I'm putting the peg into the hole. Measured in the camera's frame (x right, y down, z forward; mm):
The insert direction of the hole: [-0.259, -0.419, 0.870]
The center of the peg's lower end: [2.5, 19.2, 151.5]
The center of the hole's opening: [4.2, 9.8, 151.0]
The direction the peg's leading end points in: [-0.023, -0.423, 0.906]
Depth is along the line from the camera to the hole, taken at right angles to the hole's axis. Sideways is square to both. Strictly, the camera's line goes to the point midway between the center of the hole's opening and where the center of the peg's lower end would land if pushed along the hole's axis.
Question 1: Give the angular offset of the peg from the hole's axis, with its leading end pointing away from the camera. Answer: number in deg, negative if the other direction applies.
7
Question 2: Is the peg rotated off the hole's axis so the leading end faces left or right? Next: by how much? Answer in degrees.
right, 12°
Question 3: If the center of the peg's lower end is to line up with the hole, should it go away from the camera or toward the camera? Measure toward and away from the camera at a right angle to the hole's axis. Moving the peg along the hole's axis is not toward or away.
toward
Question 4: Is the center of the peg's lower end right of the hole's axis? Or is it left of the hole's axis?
left
